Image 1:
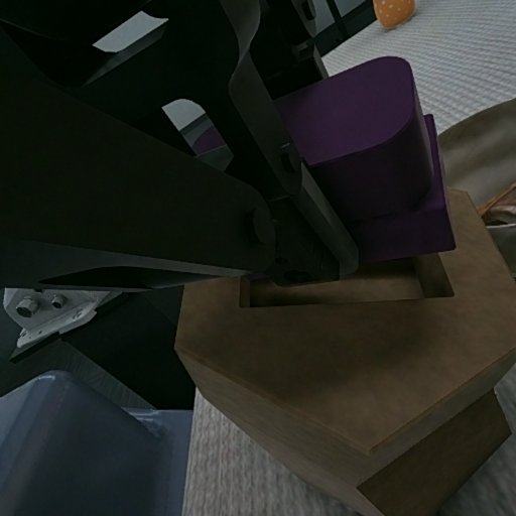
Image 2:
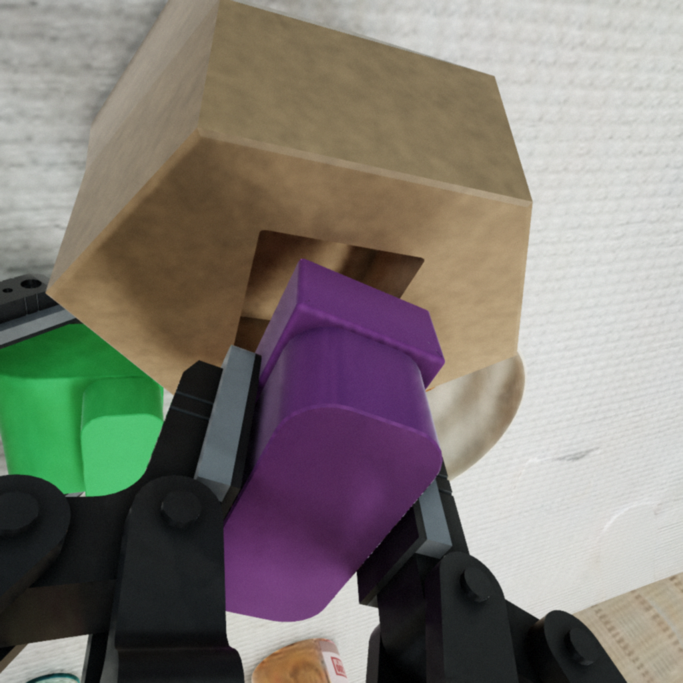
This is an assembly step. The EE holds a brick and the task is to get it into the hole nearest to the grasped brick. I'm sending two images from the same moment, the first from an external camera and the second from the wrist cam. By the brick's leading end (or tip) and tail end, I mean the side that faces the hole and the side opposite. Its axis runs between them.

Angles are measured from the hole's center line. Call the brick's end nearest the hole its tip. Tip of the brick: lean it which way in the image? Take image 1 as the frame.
Left

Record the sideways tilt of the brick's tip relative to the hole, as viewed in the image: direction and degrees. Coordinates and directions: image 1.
Right, 22°

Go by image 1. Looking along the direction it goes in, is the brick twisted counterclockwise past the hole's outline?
No.

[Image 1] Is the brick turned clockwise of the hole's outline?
Yes.

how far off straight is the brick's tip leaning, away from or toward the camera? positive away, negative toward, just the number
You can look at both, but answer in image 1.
+11°
